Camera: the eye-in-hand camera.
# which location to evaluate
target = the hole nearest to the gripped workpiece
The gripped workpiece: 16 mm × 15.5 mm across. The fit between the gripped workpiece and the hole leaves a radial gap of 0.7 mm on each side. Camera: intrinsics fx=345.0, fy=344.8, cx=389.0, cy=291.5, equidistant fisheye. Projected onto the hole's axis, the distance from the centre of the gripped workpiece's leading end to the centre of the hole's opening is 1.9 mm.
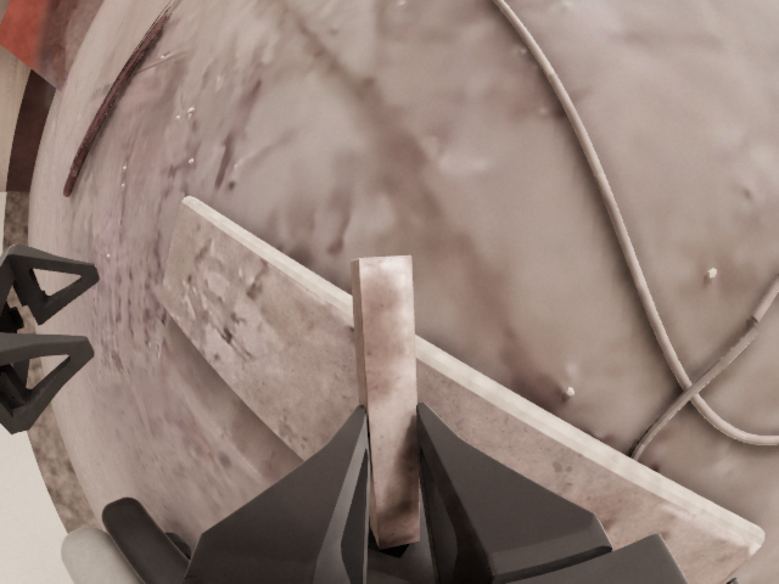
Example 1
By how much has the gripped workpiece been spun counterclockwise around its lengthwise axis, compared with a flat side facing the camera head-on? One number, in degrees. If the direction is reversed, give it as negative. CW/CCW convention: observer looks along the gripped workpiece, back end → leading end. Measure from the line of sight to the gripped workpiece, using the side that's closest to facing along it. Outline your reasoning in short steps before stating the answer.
Across its leading end, its midline runs from (374,538) to (413,529)
Square to the camera, that would run from (374,534) to (414,532)
So it's rolled about 14° counterclockwise
=> 14
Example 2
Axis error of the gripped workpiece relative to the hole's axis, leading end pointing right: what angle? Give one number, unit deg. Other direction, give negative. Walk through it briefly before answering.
Leading end at (394,534)
50 mm back along its center line: (388,427)
If it were straight, that would be at (391,427)
The difference has a component of 3.4 px left
At about 2.97 px/mm, that's 3.4 / 2.97 = 1.1 mm
Its back end leans asin(1.1 / 50) = 1° that way, so its leading end points right
=> 1
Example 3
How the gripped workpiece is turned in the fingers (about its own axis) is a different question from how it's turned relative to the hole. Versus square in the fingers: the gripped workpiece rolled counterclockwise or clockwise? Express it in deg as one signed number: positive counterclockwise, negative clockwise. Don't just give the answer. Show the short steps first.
Across its leading end, its midline runs from (374,538) to (413,529)
Square in the fingers, that would run from (374,534) to (414,532)
So it's rolled about 15° counterclockwise
=> 15
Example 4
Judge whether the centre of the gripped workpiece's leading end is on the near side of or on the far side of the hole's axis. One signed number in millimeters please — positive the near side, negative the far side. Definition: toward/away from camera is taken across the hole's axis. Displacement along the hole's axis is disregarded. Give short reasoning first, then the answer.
Leading end at (394,534), hole at (389,539)
Gap along the axis ≈ 1.9 mm
Pushed straight in, it lands at (394,537)
Its miss has a component of 1.6 px to the far side
Scale that way ≈ 1.62 px/mm
Offset = 1.6 / 1.62 = 1.0 mm
=> -1.0
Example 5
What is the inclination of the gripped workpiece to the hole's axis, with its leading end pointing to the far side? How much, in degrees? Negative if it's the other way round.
0
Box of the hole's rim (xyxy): [359, 521, 417, 558]
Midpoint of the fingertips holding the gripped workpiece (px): (391,417)
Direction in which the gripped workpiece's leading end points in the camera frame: [0.05, 1.00, 0.06]
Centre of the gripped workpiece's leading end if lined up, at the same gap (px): (388,535)
